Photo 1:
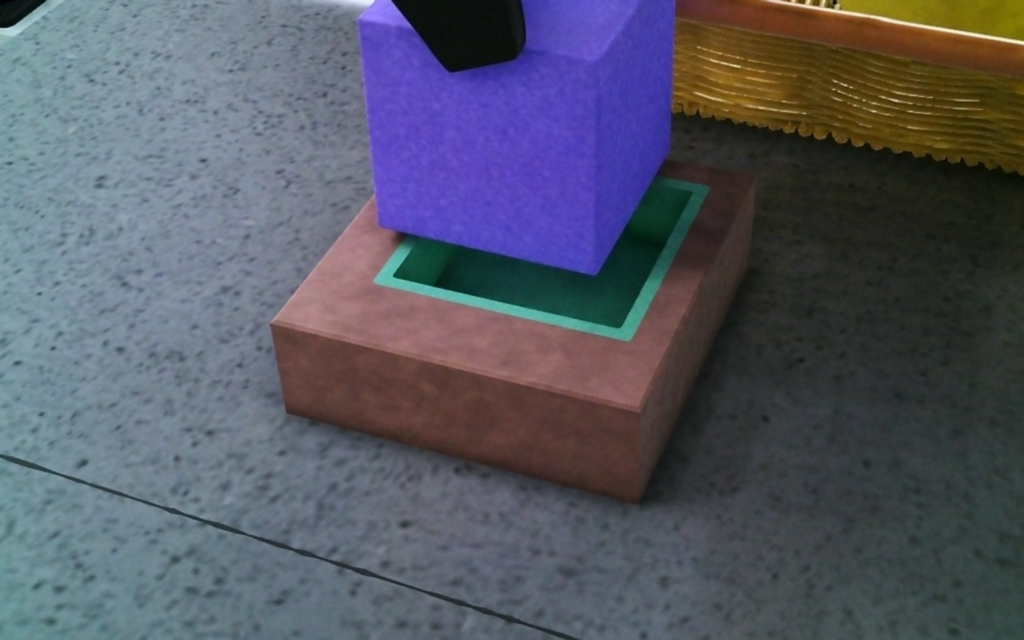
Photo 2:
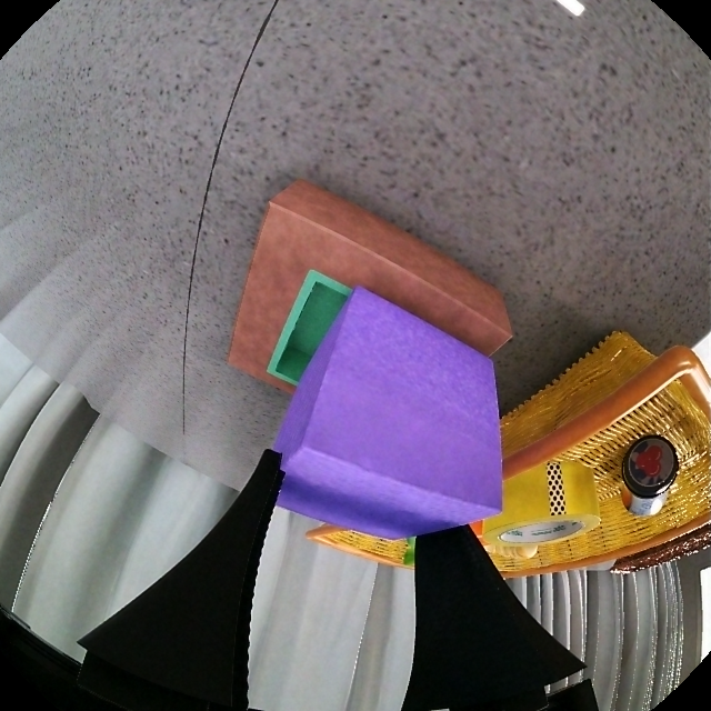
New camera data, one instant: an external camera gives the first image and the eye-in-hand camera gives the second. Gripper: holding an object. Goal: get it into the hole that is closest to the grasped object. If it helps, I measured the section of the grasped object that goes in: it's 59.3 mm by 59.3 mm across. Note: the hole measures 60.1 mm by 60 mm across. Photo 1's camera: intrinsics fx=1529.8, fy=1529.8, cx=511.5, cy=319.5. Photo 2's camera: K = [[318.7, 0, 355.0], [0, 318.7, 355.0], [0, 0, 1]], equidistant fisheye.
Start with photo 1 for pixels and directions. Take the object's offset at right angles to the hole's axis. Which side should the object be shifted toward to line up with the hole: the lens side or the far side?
the lens side

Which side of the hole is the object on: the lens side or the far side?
the far side

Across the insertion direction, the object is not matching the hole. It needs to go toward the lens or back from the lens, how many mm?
Toward the lens, 14.9 mm.

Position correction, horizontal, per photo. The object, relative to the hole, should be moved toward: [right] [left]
Right

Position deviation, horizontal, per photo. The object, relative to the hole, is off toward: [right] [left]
Left

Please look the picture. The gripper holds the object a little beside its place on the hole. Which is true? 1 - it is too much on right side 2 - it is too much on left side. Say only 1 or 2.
2
